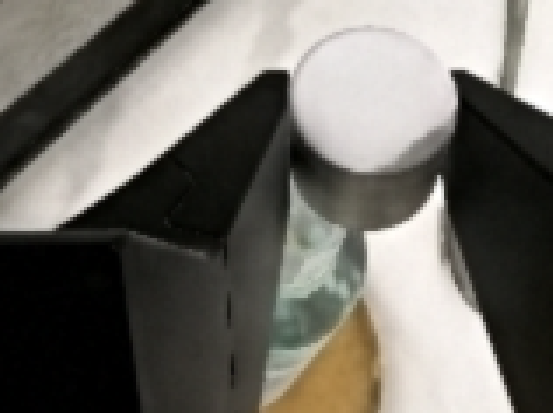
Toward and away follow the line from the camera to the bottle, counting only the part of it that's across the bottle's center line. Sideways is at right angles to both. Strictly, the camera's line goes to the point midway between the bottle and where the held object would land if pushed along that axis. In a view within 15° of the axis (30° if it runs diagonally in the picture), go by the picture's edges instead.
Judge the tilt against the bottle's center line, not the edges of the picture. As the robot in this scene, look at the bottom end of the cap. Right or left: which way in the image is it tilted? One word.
right
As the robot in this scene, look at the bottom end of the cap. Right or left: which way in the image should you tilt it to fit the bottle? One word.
left
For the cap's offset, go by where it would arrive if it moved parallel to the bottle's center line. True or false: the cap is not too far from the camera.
False
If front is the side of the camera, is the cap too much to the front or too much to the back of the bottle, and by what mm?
Too much to the back, 5 mm.
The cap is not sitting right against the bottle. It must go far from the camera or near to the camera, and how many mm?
Near to the camera, by 5 mm.
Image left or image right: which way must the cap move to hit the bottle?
Image left
